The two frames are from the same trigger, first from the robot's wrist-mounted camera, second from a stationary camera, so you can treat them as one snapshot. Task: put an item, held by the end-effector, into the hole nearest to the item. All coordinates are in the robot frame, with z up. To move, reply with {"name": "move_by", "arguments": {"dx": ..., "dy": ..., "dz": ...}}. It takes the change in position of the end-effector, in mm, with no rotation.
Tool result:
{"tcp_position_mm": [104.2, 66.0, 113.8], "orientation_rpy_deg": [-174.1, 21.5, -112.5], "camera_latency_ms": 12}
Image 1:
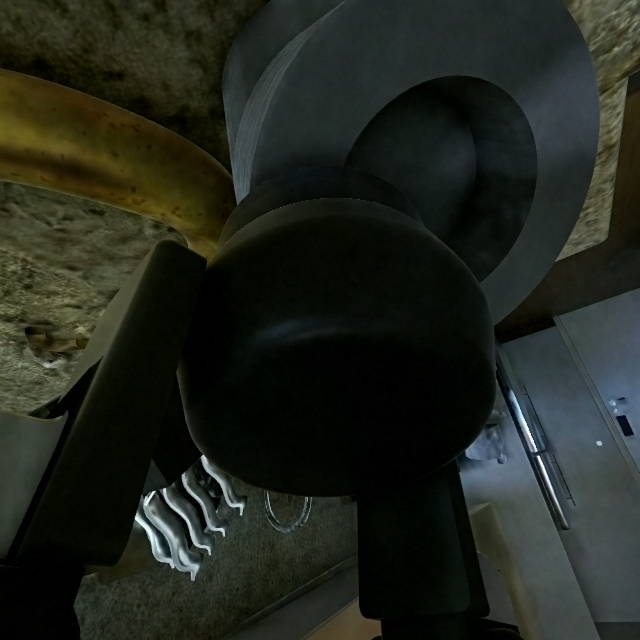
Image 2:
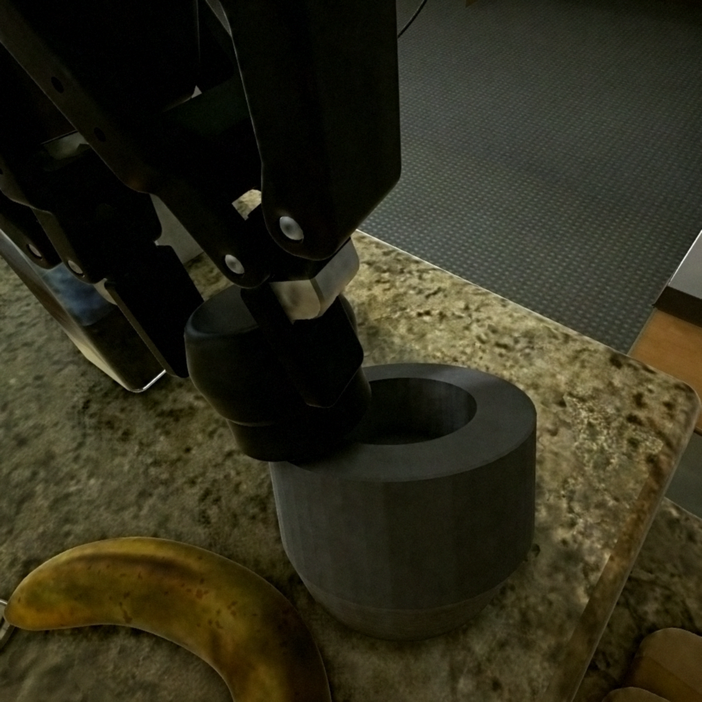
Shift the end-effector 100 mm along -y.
{"name": "move_by", "arguments": {"dx": 0.0, "dy": -100.0, "dz": 0.0}}
